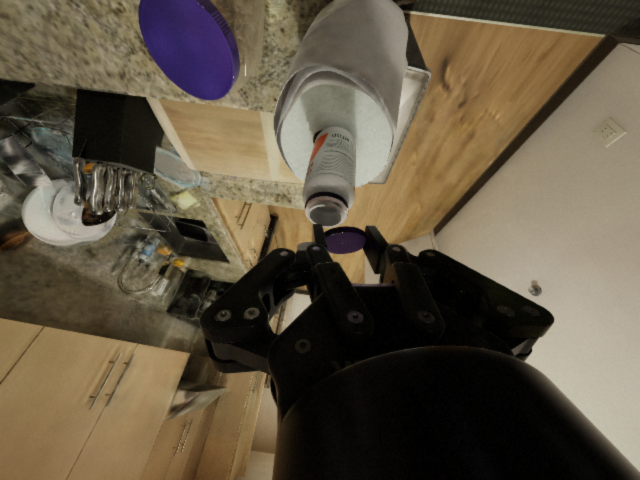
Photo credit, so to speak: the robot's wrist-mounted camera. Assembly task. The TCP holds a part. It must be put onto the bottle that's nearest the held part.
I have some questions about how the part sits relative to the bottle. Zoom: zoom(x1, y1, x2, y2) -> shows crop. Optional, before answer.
zoom(280, 160, 410, 290)
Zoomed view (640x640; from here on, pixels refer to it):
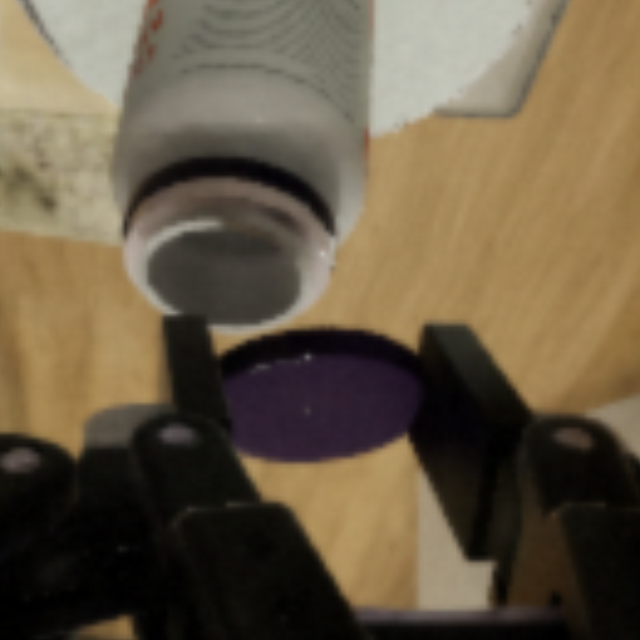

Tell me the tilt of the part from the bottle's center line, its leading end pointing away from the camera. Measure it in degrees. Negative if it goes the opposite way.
-4

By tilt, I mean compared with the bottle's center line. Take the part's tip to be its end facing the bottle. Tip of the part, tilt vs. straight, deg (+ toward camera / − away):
4°

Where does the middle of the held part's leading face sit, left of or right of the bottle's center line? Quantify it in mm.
Right, 17 mm

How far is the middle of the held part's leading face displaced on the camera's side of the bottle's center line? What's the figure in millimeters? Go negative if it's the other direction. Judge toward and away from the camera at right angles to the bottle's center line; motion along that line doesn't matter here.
2

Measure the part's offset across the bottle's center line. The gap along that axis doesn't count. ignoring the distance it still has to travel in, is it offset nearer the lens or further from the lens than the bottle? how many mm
nearer the lens, 2 mm
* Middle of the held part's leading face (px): (310,388)
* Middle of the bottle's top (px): (223,281)
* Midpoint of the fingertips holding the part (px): (311,369)
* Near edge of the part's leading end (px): (323,325)
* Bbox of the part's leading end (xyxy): [195, 326, 427, 439]
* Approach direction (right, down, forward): [0.12, -0.83, 0.54]
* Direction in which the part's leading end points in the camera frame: [-0.02, -0.88, 0.48]
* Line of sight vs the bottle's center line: 51°
